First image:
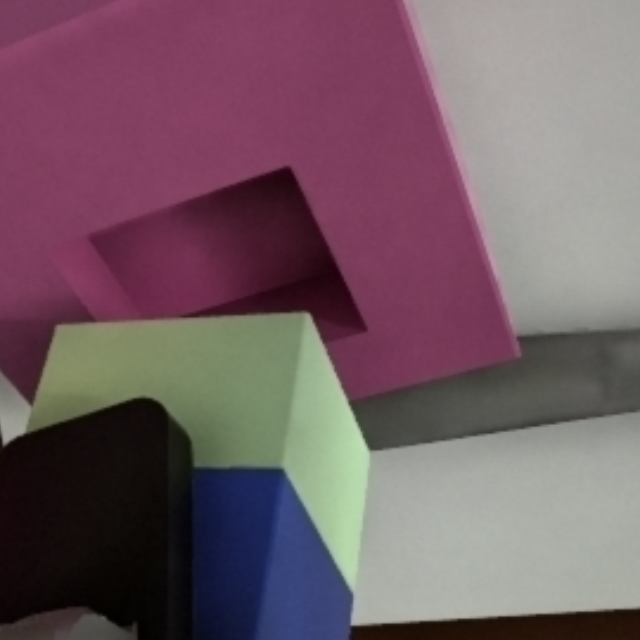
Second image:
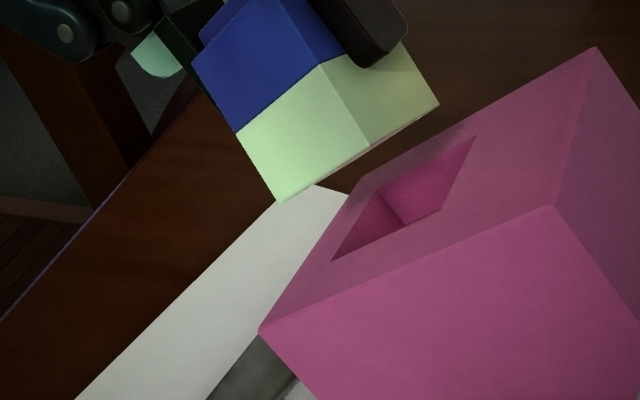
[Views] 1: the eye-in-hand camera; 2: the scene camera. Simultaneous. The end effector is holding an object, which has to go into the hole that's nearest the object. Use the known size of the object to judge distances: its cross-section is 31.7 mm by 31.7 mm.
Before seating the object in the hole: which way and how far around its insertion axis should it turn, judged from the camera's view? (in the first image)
counterclockwise 4°
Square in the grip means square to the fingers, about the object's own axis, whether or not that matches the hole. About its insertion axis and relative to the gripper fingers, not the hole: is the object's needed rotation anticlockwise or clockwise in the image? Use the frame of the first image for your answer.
anticlockwise
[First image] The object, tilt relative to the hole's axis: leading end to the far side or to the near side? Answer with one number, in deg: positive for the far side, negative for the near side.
-7
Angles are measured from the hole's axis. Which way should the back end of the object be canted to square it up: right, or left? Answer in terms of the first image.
It should be canted right.
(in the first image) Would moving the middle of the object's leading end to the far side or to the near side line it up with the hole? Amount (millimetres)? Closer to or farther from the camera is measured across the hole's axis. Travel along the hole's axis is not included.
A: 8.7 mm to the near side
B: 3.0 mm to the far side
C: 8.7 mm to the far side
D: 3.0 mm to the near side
D
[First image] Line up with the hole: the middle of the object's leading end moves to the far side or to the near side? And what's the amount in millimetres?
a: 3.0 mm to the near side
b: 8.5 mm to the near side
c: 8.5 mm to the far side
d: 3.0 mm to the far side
a
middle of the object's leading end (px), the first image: (217, 389)
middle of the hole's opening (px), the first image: (211, 291)
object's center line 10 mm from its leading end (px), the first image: (204, 459)
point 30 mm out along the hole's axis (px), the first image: (222, 483)
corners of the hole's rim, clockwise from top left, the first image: (43, 249), (289, 165), (368, 331), (149, 392)
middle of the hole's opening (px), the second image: (404, 197)
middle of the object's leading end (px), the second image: (360, 154)
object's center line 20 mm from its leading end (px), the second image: (314, 82)
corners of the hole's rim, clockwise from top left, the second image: (376, 188), (477, 134), (440, 210), (329, 262)
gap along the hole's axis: 14.1 mm
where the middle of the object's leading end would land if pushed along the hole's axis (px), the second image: (396, 200)
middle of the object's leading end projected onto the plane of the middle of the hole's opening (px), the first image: (213, 306)
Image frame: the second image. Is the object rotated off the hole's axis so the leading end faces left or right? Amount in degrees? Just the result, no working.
left, 6 deg
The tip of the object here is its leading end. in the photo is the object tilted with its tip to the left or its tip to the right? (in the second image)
left
